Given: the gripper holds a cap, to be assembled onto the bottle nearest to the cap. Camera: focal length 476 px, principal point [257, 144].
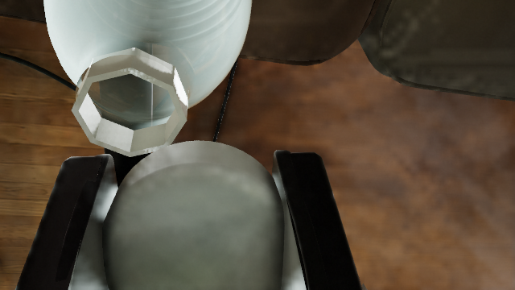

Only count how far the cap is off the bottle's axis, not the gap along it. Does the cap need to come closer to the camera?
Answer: No.
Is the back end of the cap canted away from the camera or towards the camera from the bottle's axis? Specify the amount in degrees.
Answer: Towards, 22°
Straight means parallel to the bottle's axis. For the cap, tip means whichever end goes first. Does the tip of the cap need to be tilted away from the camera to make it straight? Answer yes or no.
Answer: no
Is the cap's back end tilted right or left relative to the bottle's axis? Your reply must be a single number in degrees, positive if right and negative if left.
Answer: -4
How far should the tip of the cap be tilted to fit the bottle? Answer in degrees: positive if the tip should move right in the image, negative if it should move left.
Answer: -4°
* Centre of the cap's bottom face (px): [200, 221]
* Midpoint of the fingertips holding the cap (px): [199, 198]
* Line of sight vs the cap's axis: 28°
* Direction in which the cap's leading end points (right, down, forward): [-0.09, -0.32, 0.94]
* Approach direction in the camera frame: [-0.09, -0.65, 0.75]
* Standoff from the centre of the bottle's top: 32 mm
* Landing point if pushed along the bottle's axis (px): [200, 110]
